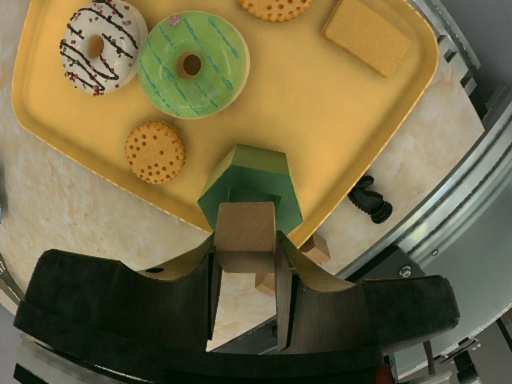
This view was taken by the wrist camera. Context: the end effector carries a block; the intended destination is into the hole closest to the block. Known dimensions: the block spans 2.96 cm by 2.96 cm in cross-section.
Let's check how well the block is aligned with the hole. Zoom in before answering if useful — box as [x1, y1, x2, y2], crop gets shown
[200, 130, 340, 270]
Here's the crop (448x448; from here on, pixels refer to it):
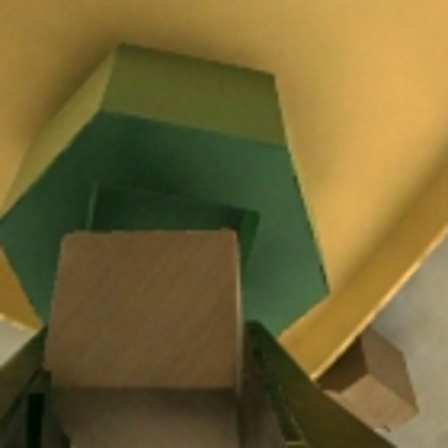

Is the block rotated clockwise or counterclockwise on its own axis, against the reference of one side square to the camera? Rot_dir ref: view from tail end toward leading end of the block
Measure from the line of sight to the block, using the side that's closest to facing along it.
counterclockwise

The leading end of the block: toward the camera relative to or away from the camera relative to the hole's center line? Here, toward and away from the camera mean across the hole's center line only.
toward

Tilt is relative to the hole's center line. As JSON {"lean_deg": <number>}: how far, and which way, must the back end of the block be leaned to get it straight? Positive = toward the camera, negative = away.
{"lean_deg": 21}

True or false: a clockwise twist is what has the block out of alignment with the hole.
False

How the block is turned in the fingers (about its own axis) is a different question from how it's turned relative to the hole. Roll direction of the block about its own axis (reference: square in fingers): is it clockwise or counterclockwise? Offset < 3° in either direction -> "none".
counterclockwise

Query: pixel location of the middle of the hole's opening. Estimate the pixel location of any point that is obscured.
(162, 265)

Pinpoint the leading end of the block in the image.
(158, 278)

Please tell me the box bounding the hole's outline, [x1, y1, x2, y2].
[72, 179, 262, 340]

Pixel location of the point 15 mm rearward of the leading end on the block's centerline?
(153, 350)

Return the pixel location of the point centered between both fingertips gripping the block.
(159, 309)

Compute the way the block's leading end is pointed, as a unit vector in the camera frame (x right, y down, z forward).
[0.05, -0.77, 0.64]

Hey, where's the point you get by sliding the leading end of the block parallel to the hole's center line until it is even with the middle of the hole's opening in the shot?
(161, 246)

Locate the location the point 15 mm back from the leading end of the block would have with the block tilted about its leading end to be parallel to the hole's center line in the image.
(153, 330)

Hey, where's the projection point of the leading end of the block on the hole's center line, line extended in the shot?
(159, 298)
